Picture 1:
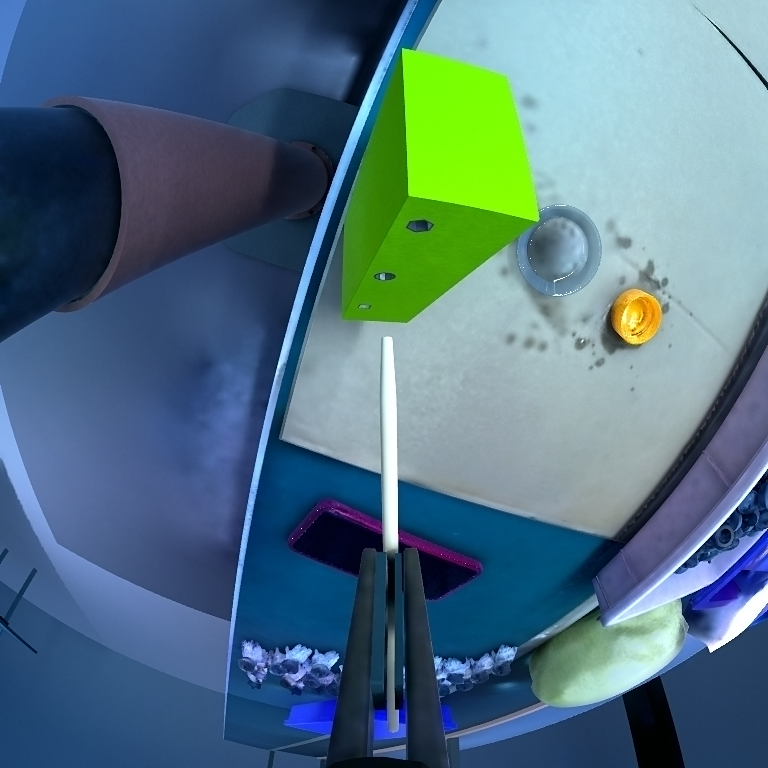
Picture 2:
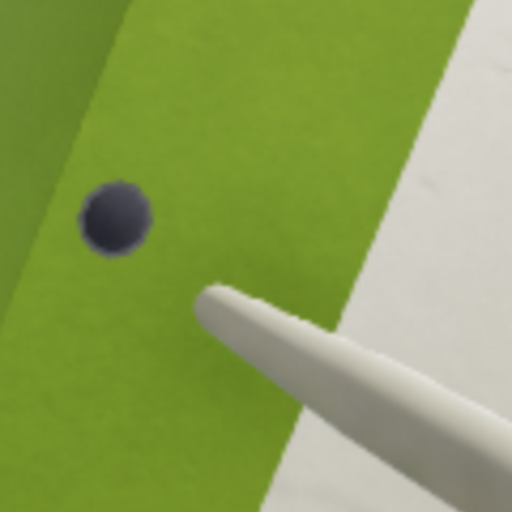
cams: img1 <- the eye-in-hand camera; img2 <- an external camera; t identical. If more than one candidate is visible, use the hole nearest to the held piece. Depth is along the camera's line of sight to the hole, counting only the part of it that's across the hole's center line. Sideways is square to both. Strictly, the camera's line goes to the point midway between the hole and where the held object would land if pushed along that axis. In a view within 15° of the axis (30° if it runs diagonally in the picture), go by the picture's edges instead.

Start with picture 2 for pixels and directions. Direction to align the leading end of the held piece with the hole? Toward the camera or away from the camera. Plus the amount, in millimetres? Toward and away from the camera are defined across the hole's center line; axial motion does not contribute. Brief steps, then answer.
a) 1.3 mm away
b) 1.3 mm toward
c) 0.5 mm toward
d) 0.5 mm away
Picture 2: leading end at x=212, y=305, hole at x=115, y=219
Picture 1: leading end at x=386, y=336, hole at x=384, y=276
Let g be the gap along the axis, d the offset away from picture 2's camera, and s the offset downward in picture 2
s ≈ 3.0 mm
In picture 2 it looks 8.3 mm out along the axis: 0.41 g + 0.91 d - 0.03 s = 8.3
In picture 1 it looks 17.6 mm out along the axis: 0.94 g + 0.1 d + 0.34 s = 17.6
Solving: g = 17.5 mm, d = 1.3 mm
So: b
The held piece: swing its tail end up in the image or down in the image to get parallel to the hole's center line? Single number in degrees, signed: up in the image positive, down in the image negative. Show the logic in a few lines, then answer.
Leading end at x=212, y=305
20 mm back along its center line: x=392, y=412
If it were straight, that would be at x=392, y=391
The difference has a component of 19.4 px down in the image
At about 18.95 px/mm, that's 19.4 / 18.95 = 1.0 mm
Its tail end leans asin(1.0 / 20) = 3° that way, so its leading end points up in the image
So: 3
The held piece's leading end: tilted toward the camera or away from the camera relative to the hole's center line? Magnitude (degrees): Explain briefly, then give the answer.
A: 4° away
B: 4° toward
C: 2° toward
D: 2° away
If it were straight, the held piece would be seen about 30° from end-on
It's seen about 32° from end-on
Its tail end leans 32 - 30 = 2° away from the camera, so its leading end points toward the camera
So: C
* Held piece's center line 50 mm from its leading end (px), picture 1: x=389, y=503
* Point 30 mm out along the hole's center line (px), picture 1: x=385, y=377
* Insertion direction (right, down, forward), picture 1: [0.00, -1.00, 0.08]
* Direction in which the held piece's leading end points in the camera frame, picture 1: [-0.02, -1.00, 0.02]
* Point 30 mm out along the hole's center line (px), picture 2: x=314, y=297
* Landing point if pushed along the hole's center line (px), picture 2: x=114, y=258
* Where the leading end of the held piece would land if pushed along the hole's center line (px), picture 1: x=386, y=280
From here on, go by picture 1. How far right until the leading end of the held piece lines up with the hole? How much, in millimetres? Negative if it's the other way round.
-0.5
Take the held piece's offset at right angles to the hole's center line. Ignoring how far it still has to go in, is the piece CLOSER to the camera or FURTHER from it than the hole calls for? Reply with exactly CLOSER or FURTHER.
FURTHER
